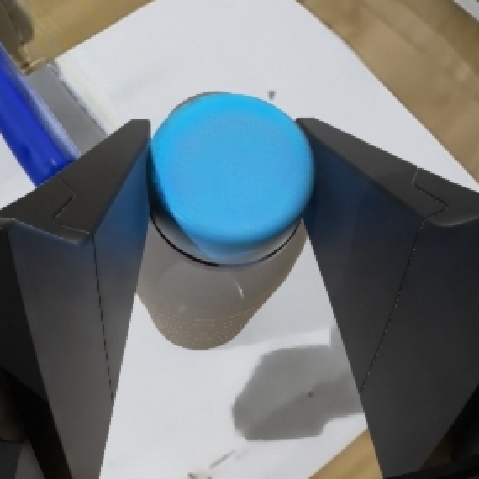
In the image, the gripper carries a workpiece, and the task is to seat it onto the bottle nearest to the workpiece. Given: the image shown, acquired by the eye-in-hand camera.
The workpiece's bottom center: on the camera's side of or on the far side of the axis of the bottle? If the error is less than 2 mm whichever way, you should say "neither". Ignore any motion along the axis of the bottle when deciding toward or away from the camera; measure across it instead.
Camera's side

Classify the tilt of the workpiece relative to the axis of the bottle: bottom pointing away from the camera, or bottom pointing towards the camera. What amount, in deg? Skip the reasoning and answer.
7 deg towards

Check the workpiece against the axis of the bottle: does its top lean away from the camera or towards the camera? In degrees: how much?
7 deg away
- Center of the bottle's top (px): (218, 141)
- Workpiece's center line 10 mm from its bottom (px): (230, 175)
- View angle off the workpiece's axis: 26 deg
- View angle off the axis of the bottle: 24 deg
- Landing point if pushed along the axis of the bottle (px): (222, 204)
